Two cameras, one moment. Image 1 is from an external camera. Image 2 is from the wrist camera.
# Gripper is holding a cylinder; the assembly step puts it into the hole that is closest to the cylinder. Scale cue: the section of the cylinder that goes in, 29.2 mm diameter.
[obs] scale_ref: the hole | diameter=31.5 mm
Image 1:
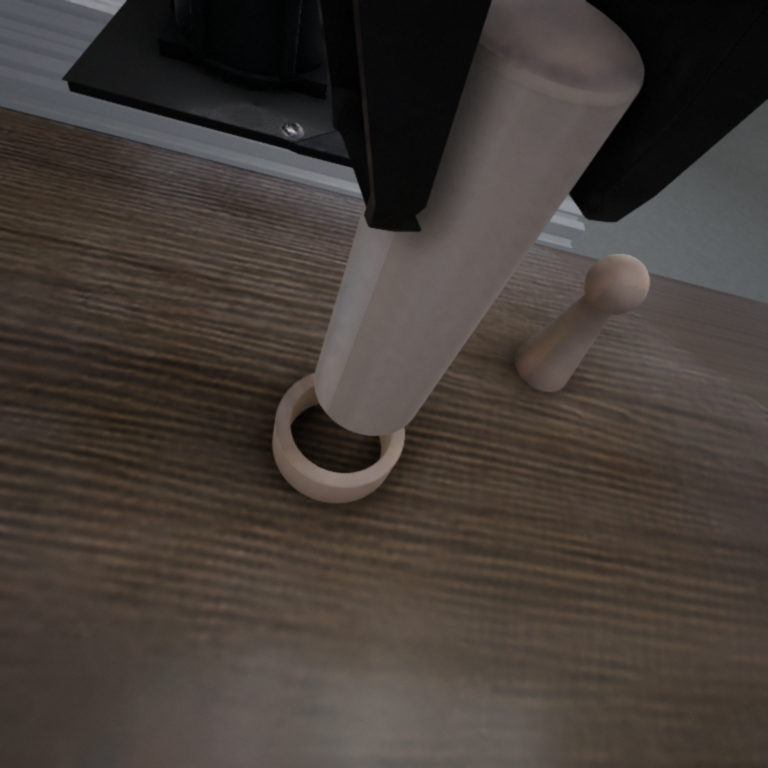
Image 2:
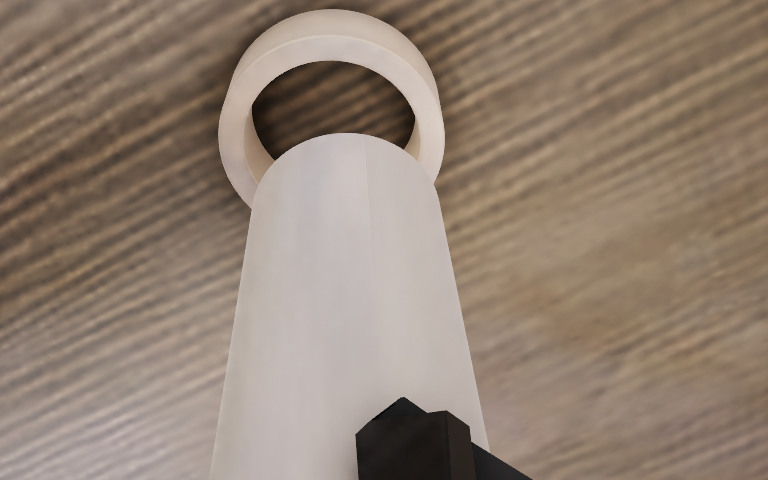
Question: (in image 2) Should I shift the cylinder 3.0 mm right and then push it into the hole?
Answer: Not yet. That move goes the wrong way. Shift the cylinder 3.0 mm left. Then guide it straight in.
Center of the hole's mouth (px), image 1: (342, 424)
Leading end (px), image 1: (368, 386)
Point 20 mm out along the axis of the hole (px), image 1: (354, 391)
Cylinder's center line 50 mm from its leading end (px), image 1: (432, 251)
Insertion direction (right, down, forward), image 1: [-0.24, 0.52, 0.82]
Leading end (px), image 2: (346, 218)
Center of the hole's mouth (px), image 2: (331, 145)
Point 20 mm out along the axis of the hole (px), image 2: (328, 200)
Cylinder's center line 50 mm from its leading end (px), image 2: (350, 445)
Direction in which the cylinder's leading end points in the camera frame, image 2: [-0.04, -0.52, 0.86]
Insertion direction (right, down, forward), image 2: [-0.02, -0.53, 0.85]
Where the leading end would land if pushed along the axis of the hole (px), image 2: (348, 144)
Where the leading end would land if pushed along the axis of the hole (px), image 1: (350, 429)
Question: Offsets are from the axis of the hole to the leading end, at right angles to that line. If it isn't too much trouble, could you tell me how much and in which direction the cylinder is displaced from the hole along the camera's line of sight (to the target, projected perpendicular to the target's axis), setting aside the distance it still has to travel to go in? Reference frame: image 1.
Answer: 0.8 mm toward the camera
